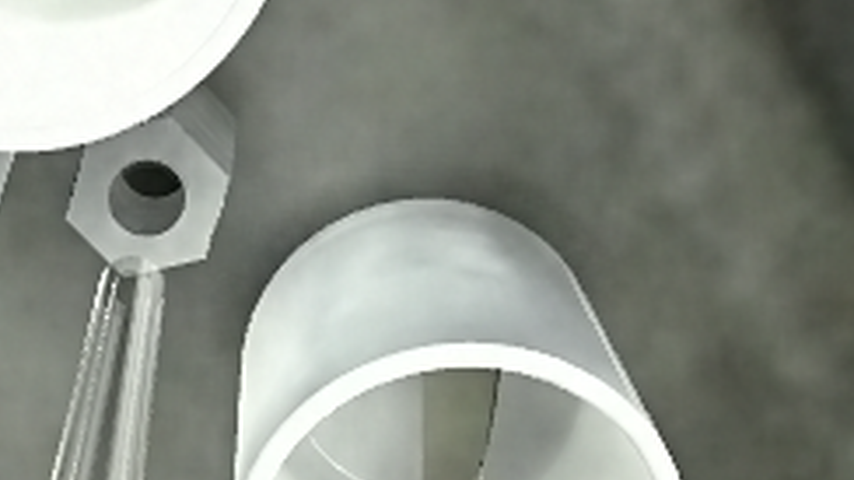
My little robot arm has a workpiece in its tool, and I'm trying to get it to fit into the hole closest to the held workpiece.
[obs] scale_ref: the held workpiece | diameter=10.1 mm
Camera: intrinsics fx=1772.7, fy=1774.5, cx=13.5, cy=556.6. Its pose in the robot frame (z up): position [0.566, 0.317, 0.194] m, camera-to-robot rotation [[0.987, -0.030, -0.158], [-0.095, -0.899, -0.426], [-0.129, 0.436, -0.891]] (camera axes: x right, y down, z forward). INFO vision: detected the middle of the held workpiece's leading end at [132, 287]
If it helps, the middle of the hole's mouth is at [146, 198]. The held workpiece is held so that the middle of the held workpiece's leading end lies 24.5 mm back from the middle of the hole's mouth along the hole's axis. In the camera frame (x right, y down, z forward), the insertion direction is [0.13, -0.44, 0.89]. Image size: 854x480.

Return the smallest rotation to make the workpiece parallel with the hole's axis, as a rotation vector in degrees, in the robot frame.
[3, -2, 0]
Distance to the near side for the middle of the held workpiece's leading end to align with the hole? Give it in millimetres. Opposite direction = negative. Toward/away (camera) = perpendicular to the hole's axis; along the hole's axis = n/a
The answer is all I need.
+8
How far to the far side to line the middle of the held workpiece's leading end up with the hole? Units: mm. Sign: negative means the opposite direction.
-8
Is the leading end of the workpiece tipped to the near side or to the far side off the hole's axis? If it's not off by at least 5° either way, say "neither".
neither
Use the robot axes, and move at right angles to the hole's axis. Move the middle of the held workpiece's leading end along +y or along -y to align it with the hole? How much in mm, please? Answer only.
8 mm +y
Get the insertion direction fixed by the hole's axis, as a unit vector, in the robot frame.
[0.00, 0.00, -1.00]
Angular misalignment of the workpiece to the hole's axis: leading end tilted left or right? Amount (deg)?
1° left
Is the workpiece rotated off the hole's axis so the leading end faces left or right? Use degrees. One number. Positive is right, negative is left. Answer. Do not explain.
-1
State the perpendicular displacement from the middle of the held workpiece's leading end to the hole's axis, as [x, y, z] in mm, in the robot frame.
[1.2, 7.7, 0.0]
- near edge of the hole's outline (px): [155, 161]
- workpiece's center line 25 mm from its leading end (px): [124, 331]
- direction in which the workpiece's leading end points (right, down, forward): [0.11, -0.39, 0.92]
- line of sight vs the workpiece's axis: 15°
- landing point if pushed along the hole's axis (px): [142, 244]
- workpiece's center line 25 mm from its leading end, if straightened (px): [120, 340]
